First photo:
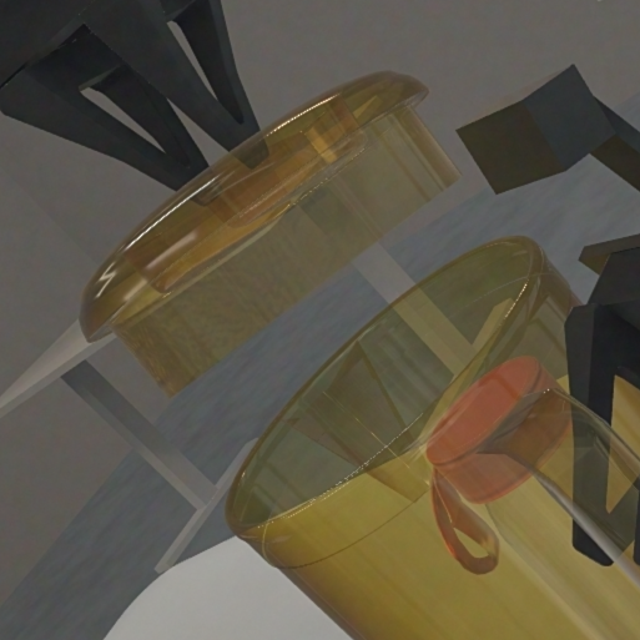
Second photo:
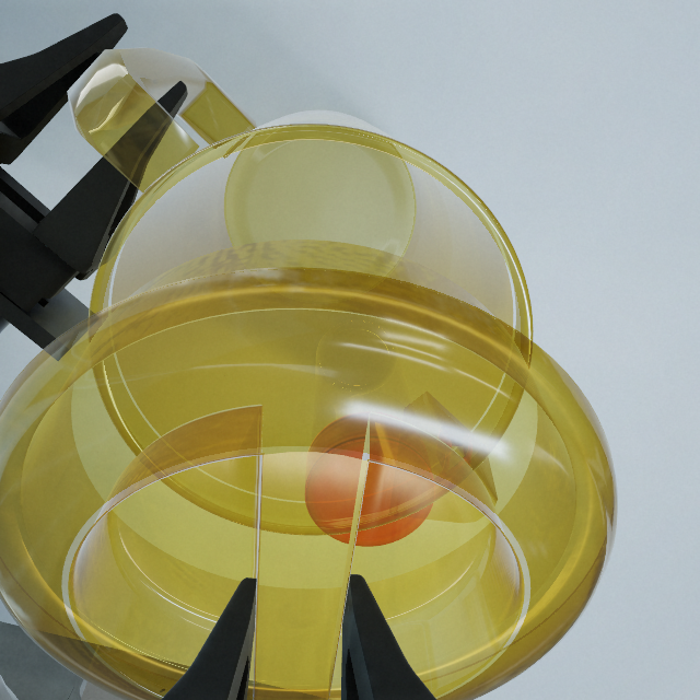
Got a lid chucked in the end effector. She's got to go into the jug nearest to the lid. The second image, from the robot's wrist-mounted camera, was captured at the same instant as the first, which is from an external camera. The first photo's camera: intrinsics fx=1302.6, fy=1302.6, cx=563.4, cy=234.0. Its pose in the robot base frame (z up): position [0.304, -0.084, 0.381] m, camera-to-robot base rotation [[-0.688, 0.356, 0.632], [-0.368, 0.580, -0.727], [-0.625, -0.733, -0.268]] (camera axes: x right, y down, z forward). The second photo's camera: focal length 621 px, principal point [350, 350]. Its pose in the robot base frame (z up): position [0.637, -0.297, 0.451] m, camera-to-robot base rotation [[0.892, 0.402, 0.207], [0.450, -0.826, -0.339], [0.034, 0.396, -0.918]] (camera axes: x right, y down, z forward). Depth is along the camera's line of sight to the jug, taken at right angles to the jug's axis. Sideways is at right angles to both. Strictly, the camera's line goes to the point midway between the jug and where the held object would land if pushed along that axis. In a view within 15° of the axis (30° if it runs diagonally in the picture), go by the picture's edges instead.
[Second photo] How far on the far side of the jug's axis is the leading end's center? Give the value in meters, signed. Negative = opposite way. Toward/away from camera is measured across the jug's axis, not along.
0.0121

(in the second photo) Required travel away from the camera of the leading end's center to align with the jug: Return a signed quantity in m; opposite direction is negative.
-0.0121

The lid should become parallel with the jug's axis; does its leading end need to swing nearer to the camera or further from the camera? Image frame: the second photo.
Further

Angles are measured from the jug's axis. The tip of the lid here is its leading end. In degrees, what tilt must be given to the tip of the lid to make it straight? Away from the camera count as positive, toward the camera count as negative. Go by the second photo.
+11°
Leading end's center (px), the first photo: [319, 284]
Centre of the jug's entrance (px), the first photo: [379, 372]
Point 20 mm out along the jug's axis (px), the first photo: [342, 333]
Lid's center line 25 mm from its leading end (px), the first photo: [277, 230]
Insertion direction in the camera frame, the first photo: [0.63, 0.73, 0.27]
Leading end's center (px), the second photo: [307, 450]
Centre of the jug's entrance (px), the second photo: [313, 360]
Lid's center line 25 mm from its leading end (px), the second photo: [304, 518]
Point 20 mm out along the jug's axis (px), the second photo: [312, 386]
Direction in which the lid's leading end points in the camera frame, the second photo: [-0.02, -0.56, 0.83]
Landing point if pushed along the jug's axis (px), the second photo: [310, 392]
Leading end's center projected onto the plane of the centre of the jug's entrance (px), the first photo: [386, 356]

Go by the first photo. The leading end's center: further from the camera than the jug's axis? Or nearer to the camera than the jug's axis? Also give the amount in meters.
0.0105 m further

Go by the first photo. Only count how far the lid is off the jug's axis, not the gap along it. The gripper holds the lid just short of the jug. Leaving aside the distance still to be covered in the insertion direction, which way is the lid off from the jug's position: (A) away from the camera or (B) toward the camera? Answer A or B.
A
